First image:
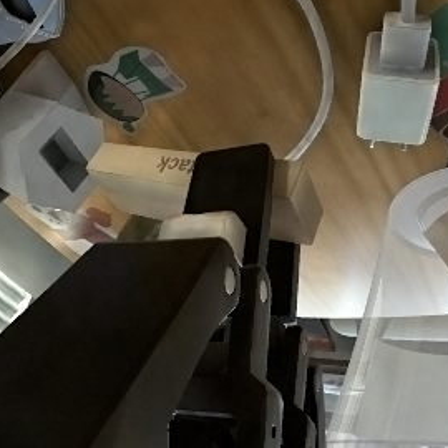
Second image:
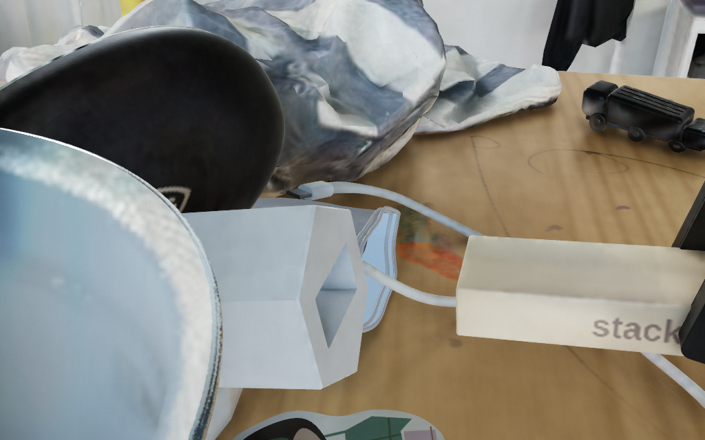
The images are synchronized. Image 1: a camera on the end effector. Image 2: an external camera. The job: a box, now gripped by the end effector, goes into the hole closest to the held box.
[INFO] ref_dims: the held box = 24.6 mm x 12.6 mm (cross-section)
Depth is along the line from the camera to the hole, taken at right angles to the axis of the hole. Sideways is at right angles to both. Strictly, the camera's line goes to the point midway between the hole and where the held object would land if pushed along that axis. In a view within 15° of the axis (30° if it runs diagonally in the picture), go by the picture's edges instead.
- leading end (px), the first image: (111, 177)
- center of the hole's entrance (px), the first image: (66, 160)
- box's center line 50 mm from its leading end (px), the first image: (230, 196)
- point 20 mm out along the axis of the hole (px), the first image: (96, 172)
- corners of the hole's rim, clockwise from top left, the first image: (61, 125), (93, 168), (72, 193), (38, 151)
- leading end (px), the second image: (462, 283)
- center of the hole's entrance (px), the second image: (337, 293)
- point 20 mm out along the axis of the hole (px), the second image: (417, 291)
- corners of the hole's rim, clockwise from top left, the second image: (346, 241), (357, 288), (328, 349), (314, 299)
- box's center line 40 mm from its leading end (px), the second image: (644, 296)
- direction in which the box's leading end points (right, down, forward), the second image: [-0.97, -0.05, 0.25]
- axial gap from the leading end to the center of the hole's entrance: 30.8 mm
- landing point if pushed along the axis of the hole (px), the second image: (339, 286)
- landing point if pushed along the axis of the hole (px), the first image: (63, 159)
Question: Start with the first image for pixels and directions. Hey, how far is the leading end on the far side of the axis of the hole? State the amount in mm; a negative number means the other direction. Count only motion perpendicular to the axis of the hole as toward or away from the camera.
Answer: -2.0
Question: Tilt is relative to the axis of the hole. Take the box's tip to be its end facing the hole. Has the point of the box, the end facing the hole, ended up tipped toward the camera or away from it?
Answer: Toward the camera
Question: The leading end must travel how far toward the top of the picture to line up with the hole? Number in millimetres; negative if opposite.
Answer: 0.0
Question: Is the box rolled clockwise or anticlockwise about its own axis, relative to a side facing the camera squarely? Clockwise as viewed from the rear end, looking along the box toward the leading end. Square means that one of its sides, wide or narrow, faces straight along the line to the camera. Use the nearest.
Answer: clockwise
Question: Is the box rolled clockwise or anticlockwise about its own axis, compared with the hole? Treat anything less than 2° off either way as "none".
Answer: none
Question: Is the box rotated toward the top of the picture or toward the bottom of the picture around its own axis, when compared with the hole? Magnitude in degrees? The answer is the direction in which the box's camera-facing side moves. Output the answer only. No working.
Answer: 0°
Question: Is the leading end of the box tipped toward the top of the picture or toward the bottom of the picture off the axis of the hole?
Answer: down
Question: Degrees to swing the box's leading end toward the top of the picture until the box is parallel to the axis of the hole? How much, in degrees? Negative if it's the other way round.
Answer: 7
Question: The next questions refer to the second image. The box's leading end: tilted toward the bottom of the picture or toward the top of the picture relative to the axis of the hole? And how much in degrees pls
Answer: up, 6°
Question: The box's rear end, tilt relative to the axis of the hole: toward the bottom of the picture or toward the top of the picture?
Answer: down
